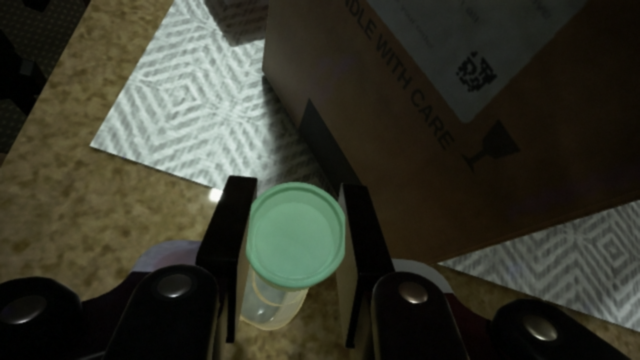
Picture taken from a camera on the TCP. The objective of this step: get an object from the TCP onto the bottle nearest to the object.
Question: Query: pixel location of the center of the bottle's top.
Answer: (283, 274)
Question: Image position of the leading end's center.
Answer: (291, 246)
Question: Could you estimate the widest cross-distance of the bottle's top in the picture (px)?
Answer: 60
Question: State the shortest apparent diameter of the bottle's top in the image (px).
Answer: 57
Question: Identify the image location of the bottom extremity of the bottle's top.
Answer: (282, 305)
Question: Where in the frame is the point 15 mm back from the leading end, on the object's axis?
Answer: (294, 236)
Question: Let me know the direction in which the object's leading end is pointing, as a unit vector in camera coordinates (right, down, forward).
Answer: [-0.12, 0.34, 0.93]
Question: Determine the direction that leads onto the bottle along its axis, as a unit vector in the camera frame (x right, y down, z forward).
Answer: [-0.23, 0.35, 0.91]
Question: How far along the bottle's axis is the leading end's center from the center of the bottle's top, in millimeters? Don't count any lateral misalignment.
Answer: Hard to tell from nearly end-on: probably 19 to 32 mm. A look from the side would help.
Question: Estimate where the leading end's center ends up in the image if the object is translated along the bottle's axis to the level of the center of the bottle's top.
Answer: (281, 257)
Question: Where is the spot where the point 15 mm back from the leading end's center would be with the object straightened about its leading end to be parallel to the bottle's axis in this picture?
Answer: (301, 236)
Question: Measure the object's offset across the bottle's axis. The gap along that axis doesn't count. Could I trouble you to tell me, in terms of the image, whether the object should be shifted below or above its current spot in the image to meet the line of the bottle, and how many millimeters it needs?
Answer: Below, 5.6 mm
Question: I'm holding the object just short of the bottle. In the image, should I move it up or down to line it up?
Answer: down
